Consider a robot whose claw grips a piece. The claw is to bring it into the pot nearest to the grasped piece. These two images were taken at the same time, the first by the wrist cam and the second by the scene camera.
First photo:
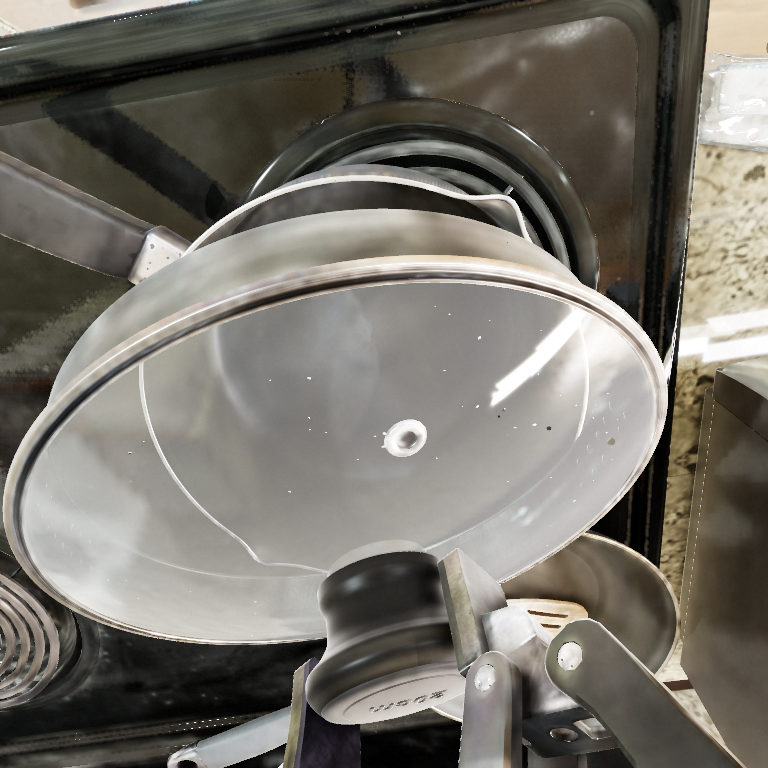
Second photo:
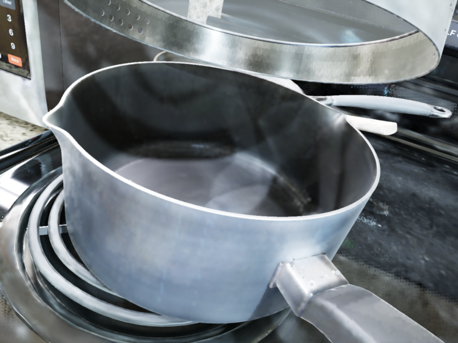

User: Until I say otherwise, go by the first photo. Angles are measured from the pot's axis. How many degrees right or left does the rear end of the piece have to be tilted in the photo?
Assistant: 13° left.
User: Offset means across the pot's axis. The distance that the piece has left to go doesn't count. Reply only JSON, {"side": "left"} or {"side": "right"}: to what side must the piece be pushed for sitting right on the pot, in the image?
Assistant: {"side": "right"}
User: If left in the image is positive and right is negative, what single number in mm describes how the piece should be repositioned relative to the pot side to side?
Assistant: -4.7 mm
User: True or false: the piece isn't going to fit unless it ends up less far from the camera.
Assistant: False
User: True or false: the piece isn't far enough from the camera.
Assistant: True
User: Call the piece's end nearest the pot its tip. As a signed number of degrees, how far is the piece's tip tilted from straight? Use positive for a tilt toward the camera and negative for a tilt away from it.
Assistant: +21°
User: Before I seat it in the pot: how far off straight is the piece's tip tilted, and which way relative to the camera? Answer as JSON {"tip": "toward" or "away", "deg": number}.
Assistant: {"tip": "toward", "deg": 21}
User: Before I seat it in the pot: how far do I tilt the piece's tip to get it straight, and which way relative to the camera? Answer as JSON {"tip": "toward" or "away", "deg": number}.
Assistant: {"tip": "away", "deg": 21}
